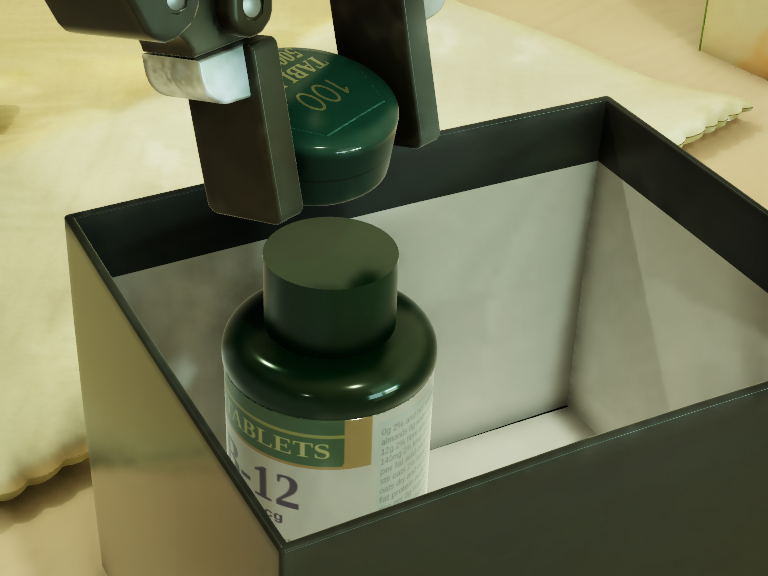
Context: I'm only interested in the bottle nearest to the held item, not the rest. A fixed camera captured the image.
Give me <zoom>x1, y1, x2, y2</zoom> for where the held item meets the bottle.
<zoom>80, 0, 470, 390</zoom>
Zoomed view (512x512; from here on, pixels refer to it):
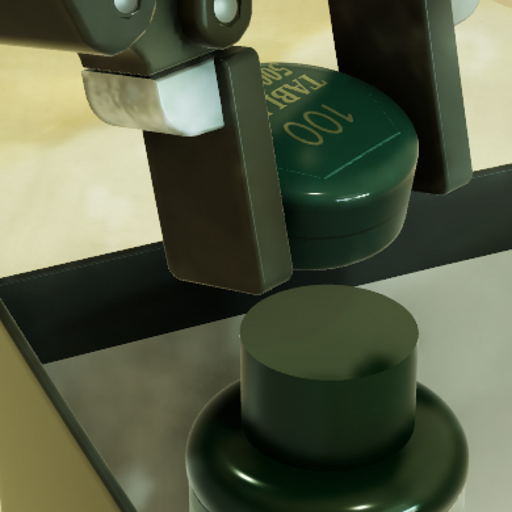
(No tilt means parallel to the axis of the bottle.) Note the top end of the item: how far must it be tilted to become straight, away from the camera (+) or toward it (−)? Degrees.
7°
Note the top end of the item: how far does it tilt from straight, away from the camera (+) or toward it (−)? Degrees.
-7°
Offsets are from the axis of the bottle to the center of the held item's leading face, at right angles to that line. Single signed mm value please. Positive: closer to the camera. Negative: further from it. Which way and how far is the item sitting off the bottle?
-3
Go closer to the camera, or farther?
Closer.
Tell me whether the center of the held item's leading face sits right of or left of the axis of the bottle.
Left
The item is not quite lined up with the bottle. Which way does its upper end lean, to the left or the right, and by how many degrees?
To the right, 6°
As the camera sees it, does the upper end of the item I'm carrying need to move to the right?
No
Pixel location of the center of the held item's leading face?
(288, 200)
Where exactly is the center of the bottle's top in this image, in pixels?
(329, 330)
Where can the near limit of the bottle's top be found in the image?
(329, 381)
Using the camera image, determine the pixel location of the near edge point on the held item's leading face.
(285, 272)
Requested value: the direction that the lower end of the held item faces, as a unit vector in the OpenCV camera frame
[-0.15, 0.75, 0.64]
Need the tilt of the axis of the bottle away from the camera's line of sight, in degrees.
58°
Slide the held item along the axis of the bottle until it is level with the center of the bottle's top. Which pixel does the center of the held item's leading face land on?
(288, 319)
